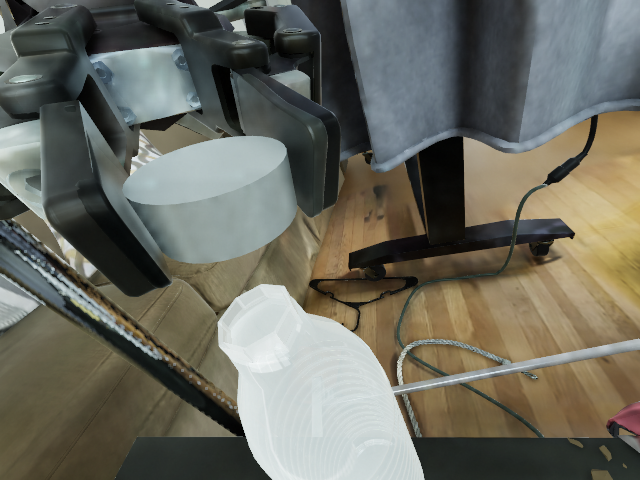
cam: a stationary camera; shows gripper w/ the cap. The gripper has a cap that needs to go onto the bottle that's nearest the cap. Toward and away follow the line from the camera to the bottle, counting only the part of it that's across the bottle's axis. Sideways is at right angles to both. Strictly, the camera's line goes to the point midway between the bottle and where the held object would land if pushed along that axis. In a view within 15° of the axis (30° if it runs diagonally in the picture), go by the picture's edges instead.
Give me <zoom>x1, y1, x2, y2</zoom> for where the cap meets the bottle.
<zoom>100, 70, 410, 380</zoom>
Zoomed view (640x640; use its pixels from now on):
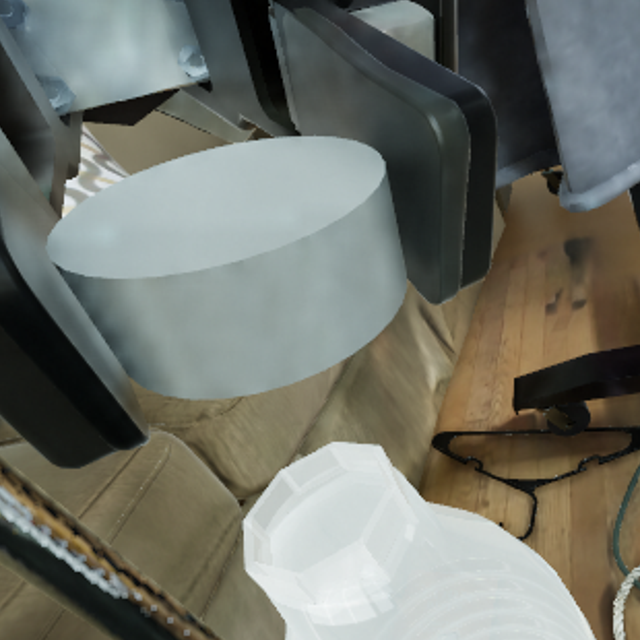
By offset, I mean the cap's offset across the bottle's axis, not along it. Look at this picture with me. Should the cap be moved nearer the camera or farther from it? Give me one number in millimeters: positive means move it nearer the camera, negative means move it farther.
-7.3 mm
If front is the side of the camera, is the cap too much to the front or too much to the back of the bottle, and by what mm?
Too much to the front, 7.3 mm.
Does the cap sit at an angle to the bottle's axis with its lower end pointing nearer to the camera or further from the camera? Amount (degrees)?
further, 10 degrees
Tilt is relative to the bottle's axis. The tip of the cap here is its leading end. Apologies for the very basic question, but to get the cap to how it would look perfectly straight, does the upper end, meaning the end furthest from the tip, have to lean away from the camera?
Yes
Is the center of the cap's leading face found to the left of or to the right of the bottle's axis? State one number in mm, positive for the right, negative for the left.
+8.9
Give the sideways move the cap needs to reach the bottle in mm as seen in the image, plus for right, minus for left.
-8.9 mm
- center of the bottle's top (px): (317, 503)
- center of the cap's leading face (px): (268, 300)
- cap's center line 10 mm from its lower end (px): (233, 211)
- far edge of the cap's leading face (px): (230, 251)
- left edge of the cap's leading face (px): (121, 363)
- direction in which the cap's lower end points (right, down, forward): [0.11, 0.77, 0.63]
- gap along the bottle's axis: 32.6 mm
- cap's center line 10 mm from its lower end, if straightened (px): (214, 214)
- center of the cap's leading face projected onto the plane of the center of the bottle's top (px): (389, 492)
